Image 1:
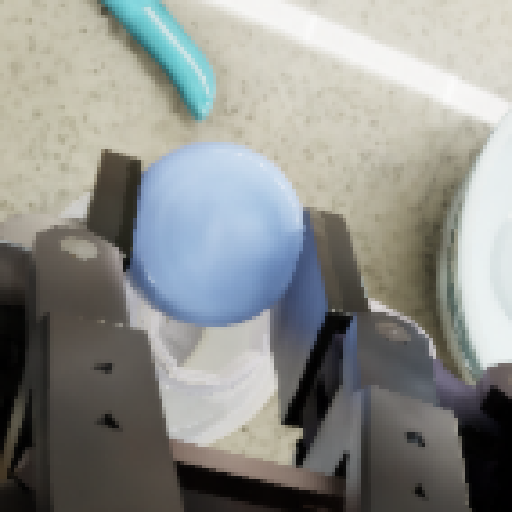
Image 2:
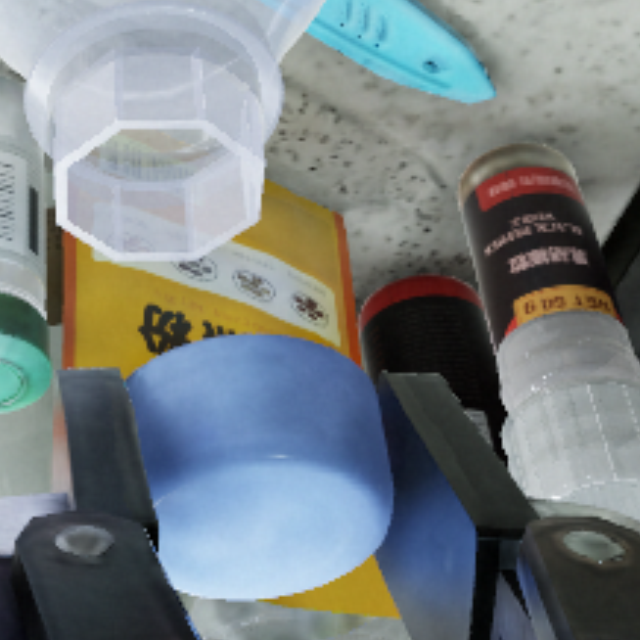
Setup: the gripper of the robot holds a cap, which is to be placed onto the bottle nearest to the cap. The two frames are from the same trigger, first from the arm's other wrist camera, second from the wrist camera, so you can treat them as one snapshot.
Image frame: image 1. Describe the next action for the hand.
Shift the cap 0.0060 m right and 0.0163 m down in the image. Then slide it straight on.
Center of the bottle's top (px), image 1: [213, 322]
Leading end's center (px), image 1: [203, 236]
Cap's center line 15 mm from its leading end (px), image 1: [216, 233]
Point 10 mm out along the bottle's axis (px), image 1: [223, 324]
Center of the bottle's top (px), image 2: [158, 193]
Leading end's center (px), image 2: [239, 418]
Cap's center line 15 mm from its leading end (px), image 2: [255, 532]
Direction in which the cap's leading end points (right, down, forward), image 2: [-0.02, -0.68, 0.73]
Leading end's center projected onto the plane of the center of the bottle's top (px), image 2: [224, 272]
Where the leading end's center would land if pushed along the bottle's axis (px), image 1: [184, 242]
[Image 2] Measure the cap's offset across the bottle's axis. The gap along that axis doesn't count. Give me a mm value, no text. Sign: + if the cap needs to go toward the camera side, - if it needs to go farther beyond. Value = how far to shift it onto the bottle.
15.8
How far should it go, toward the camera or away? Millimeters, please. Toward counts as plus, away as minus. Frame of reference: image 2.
+15.8 mm
